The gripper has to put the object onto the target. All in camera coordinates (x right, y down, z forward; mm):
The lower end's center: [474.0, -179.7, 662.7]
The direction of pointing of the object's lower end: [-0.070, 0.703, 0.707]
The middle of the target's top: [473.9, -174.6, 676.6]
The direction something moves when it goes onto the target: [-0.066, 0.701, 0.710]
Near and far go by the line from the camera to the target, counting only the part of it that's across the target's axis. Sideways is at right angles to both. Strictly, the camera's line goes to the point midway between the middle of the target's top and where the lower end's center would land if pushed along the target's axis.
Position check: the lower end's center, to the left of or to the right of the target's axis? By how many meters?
0.0034 m right
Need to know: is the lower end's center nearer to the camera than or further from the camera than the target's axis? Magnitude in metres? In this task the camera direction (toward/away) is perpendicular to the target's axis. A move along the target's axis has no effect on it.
0.0052 m nearer
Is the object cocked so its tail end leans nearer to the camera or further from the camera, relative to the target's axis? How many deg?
0°
